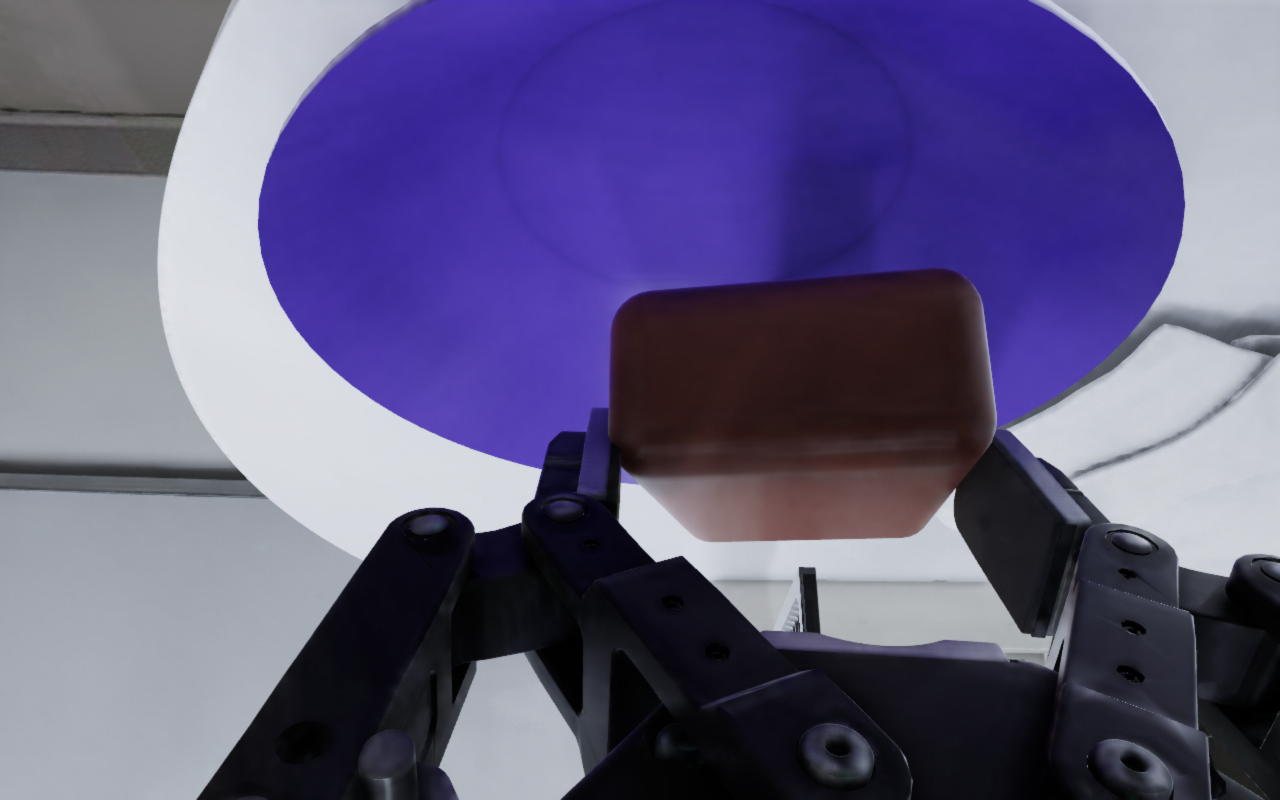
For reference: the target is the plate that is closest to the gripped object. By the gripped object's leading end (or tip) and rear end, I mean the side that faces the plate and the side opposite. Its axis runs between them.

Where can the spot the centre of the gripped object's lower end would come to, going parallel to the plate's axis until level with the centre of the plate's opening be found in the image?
(790, 316)
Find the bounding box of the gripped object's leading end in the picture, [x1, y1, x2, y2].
[624, 257, 960, 422]
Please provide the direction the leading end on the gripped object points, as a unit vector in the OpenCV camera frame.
[0.00, -0.95, 0.30]
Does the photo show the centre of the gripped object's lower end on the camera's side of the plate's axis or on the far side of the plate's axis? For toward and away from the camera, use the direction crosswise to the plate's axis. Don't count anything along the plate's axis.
Camera's side
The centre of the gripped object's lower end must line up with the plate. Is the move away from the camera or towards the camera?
Away
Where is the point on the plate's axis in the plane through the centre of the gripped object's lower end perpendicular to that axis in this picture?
(701, 373)
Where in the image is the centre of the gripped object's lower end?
(793, 361)
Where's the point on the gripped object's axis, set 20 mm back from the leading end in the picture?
(798, 446)
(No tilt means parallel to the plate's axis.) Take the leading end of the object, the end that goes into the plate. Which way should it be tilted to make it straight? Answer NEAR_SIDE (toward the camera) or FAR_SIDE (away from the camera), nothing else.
FAR_SIDE
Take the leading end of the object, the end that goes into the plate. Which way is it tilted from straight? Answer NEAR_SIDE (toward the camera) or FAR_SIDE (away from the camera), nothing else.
NEAR_SIDE
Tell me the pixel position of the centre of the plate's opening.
(701, 329)
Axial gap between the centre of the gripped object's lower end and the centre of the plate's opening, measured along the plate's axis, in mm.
12 mm
